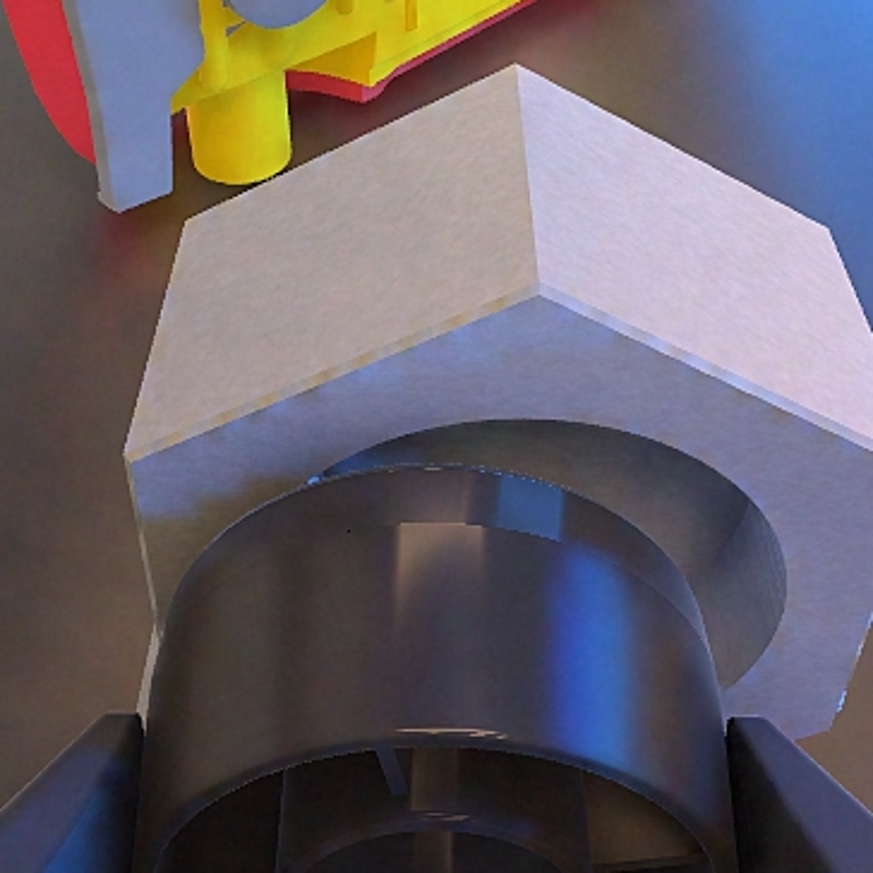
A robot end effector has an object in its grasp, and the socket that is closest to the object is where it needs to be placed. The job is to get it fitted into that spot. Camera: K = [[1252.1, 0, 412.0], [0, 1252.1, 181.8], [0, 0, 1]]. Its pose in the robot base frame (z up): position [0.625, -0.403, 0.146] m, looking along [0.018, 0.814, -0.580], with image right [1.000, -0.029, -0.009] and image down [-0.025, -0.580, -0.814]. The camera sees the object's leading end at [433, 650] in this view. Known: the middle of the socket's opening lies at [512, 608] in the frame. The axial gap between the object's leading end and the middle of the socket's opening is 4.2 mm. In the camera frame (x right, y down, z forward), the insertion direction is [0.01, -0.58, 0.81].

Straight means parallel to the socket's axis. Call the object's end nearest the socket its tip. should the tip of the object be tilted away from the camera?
no

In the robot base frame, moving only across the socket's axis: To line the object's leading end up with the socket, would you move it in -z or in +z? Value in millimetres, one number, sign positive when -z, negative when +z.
-0.2

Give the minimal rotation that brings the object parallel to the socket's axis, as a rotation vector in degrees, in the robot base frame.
[3, 0, 0]
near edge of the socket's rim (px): [512, 418]
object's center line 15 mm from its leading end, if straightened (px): [433, 820]

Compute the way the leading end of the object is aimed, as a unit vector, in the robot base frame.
[0.04, 1.00, -0.06]
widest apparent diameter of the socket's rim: 545 px
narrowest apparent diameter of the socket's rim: 336 px

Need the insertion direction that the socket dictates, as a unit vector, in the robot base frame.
[0.04, 1.00, 0.00]
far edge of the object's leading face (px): [442, 805]

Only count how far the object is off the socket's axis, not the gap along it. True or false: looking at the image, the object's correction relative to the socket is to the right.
True

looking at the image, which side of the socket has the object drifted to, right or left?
left
